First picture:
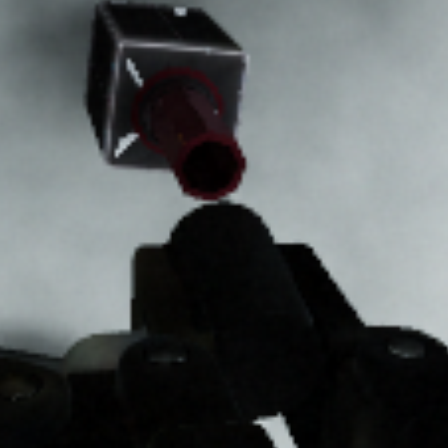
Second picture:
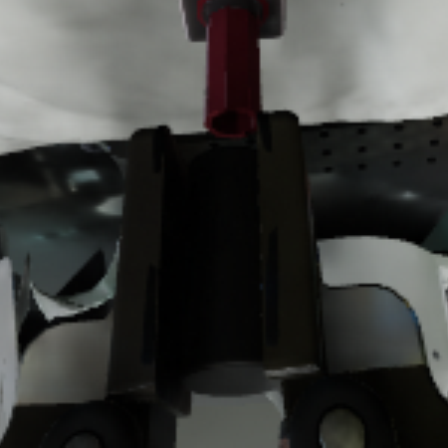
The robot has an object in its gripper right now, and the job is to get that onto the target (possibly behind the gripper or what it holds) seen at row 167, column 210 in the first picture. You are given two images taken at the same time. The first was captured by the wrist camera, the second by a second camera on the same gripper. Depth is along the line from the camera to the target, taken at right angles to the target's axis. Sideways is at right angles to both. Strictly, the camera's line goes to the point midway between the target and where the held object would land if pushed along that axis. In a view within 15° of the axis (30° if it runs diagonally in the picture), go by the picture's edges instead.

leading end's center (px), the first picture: (218,249)
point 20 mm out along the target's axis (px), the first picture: (234,210)
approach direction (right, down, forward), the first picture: [-0.05, -0.34, 0.94]
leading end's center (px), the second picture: (232,170)
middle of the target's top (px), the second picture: (232,123)
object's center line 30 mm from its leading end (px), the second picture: (235,345)
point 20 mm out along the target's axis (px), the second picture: (234,213)
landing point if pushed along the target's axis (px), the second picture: (231,101)
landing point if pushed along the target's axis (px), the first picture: (202,214)

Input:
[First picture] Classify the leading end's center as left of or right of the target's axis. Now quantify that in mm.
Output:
left, 5 mm

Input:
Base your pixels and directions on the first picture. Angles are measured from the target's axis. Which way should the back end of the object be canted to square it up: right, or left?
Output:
It should be canted right.

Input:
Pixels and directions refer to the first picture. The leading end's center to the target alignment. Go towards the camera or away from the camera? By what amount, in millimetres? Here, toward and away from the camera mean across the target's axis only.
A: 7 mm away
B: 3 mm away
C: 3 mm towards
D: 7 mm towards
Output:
D

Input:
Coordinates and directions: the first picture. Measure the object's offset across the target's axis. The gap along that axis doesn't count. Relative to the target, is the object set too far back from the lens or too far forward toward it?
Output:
Too far back from the lens, 7 mm.

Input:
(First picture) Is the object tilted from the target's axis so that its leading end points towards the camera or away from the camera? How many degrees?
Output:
towards, 3°

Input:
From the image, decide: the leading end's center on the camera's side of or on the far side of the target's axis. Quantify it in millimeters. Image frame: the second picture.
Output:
camera's side, 8 mm
